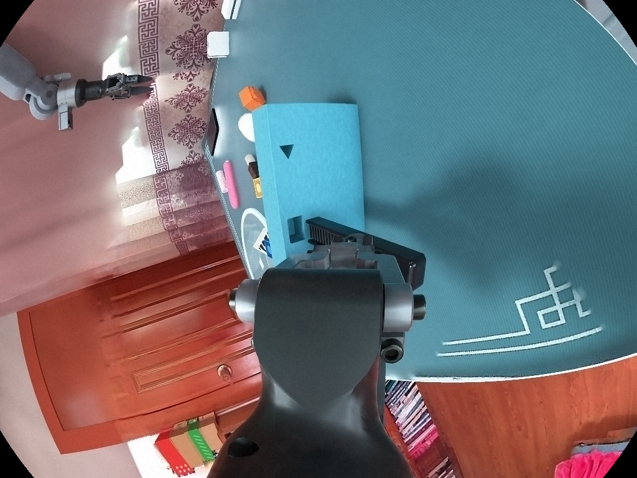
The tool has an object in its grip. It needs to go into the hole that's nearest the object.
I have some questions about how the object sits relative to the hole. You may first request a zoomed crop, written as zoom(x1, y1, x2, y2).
zoom(270, 180, 370, 280)
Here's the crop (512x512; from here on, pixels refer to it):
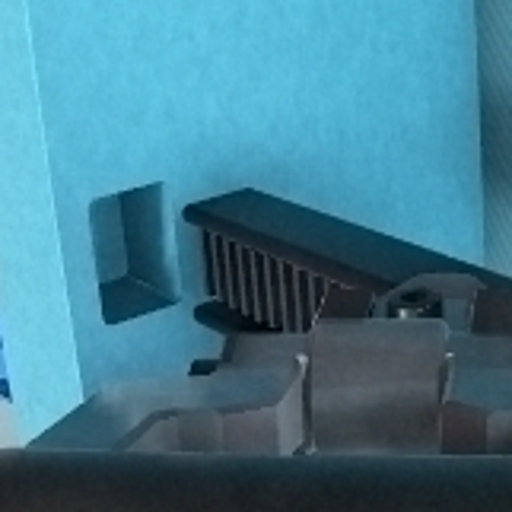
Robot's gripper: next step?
Move the object 5.5 mm down in the image and 13.8 mm toward the camera. Then guide it straight in.
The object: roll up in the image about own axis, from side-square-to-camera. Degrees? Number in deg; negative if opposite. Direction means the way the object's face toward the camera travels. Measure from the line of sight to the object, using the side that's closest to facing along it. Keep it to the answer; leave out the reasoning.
-34.1
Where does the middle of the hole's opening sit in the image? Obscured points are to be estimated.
(136, 253)
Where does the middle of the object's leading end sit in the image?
(220, 253)
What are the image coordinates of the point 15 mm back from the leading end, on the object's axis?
(273, 276)
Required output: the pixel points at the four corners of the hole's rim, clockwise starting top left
(86, 201), (168, 178), (183, 302), (104, 328)
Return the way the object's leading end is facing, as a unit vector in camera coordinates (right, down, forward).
[-0.57, -0.26, 0.78]
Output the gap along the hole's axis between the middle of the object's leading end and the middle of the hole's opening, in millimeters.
1.7 mm
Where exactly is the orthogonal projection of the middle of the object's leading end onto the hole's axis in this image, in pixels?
(141, 255)
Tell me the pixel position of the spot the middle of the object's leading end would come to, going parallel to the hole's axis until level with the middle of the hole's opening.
(214, 251)
